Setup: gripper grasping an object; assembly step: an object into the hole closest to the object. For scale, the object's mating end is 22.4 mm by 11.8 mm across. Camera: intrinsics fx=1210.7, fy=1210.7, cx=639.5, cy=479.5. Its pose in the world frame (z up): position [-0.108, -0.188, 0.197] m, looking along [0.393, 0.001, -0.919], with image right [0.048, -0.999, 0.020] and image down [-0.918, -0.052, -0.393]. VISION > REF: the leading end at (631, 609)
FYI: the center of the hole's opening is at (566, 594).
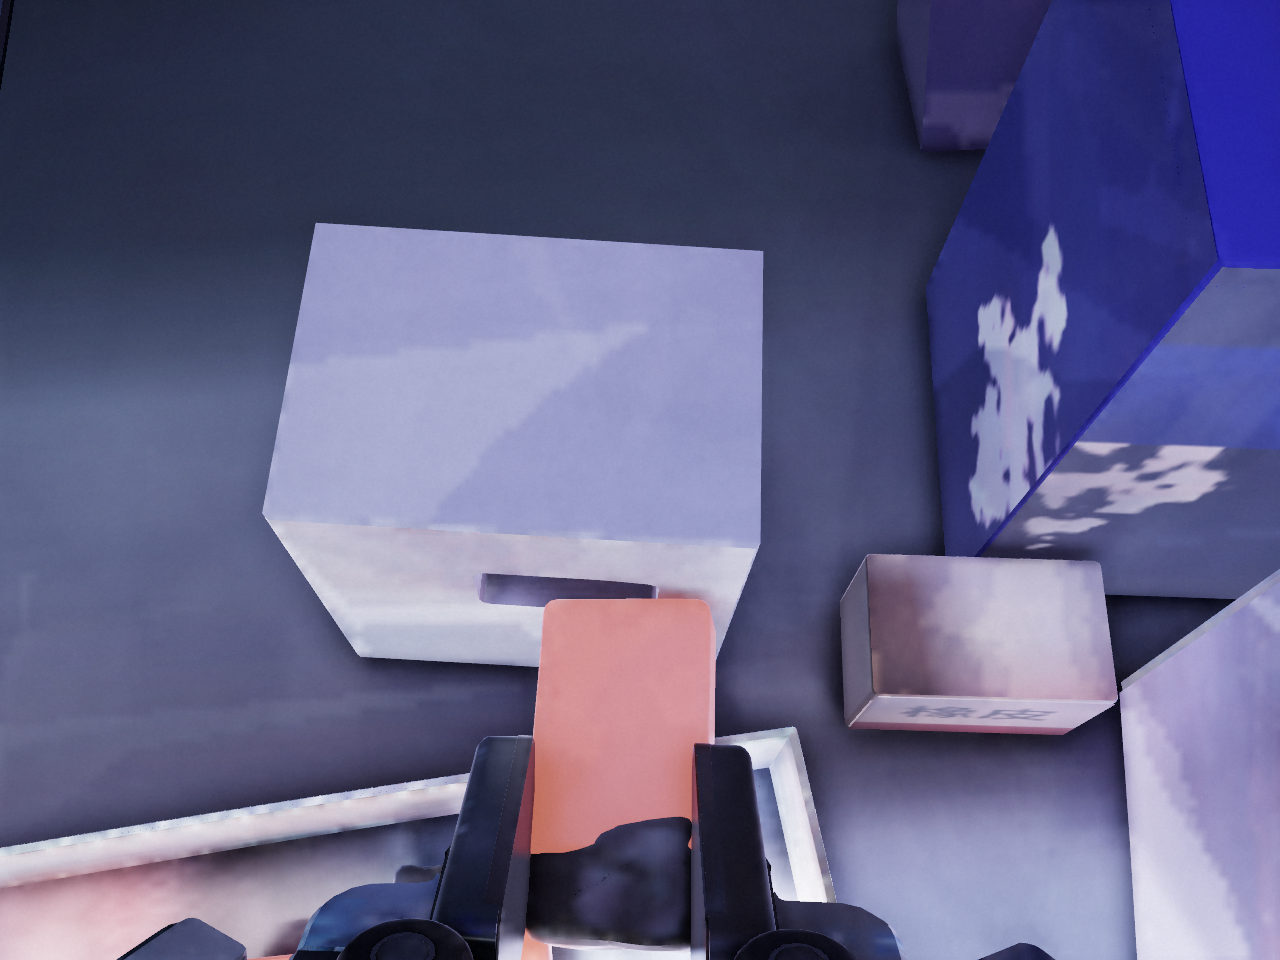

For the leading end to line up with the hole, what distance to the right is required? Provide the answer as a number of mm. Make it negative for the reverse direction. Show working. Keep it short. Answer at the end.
Leading end at (631, 609), hole at (566, 594)
Gap along the axis ≈ 1.0 mm
Pushed straight in, it lands at (631, 602)
Its miss has a component of 65.1 px to the right
Scale that way ≈ 7.39 px/mm
Offset = 65.1 / 7.39 = 8.8 mm
Answer: -8.8
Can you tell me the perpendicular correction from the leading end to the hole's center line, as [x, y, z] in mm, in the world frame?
[0.0, 8.8, 2.2]
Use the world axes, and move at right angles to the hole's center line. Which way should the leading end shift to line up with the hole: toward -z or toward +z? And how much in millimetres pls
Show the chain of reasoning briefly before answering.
Move to the right ≈ -8.8 mm, along [0.00, -1.00, -0.03]
Move further from the camera ≈ -1.9 mm, along [0.00, 0.03, -1.00]
z: -8.8 × -0.03 + -1.9 × -1.0 = 2.2 mm
Answer: +z, 2.2 mm
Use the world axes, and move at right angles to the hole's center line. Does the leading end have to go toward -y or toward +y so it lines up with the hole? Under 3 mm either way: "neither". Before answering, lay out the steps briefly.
Move to the right ≈ -8.8 mm, along [0.00, -1.00, -0.03]
Move further from the camera ≈ -1.9 mm, along [0.00, 0.03, -1.00]
y: -8.8 × -1.0 + -1.9 × 0.03 = 8.7 mm
Answer: +y
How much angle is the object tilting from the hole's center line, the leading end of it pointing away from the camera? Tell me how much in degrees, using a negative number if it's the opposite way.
4
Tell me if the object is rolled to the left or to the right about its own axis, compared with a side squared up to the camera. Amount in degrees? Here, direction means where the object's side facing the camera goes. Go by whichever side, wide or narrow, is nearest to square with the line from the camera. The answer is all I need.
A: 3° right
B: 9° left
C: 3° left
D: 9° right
B
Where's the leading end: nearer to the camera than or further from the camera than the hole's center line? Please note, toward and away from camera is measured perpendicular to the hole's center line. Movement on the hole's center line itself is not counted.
Further
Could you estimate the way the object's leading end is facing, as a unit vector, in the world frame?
[1.00, 0.00, -0.06]
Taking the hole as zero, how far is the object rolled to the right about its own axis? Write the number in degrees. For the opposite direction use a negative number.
-10
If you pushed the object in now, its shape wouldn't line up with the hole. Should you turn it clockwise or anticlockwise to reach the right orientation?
Turn it clockwise.
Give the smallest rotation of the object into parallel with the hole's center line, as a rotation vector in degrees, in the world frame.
[0, -4, 0]
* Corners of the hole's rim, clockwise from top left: (471, 572), (660, 583), (654, 614), (480, 604)
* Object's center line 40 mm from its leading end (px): (616, 920)
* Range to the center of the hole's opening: 16.4 cm
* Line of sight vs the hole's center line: 72°
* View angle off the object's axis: 69°
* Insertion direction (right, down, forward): [0.05, -0.92, 0.39]
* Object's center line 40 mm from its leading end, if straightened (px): (614, 921)
